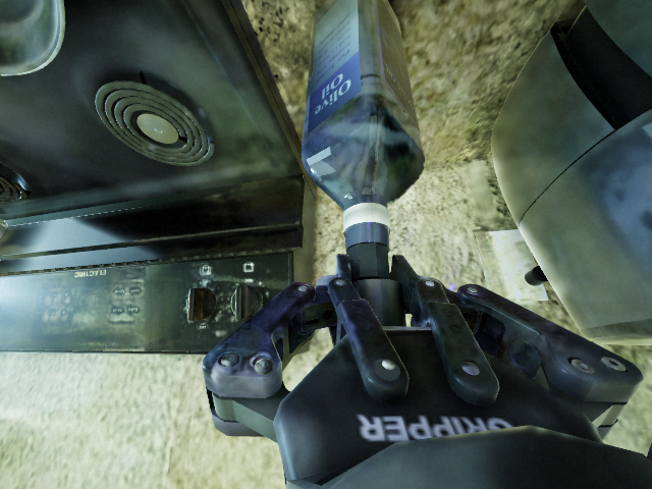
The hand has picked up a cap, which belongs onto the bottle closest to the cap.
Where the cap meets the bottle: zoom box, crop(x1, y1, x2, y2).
crop(340, 250, 450, 360)
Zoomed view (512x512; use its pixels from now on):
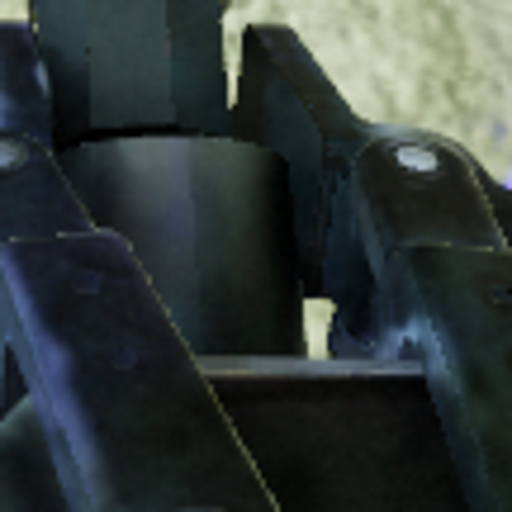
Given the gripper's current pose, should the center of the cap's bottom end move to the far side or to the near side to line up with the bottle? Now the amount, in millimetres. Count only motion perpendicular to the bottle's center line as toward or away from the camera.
Hard to tell from this view: somewhere between 4.0 mm to the near side and 6.0 mm to the far side. I'd look again from closer, or from another side.
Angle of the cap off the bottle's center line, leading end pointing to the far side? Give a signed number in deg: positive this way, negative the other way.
0
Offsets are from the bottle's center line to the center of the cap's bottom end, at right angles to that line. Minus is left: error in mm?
3.1 mm
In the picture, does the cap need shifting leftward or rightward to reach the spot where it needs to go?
It needs shifting leftward.
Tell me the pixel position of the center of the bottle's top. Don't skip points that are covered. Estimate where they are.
x=135, y=153
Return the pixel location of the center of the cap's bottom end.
x=160, y=171
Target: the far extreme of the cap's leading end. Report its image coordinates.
x=160, y=202
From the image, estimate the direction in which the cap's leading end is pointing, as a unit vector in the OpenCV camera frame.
[0.02, -0.91, 0.42]
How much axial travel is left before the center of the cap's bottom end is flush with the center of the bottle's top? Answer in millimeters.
3.5 mm
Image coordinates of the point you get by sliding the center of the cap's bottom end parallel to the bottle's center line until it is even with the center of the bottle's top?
x=158, y=145
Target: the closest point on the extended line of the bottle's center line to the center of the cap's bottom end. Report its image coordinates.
x=136, y=179
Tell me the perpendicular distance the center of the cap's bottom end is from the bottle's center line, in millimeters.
4.6 mm
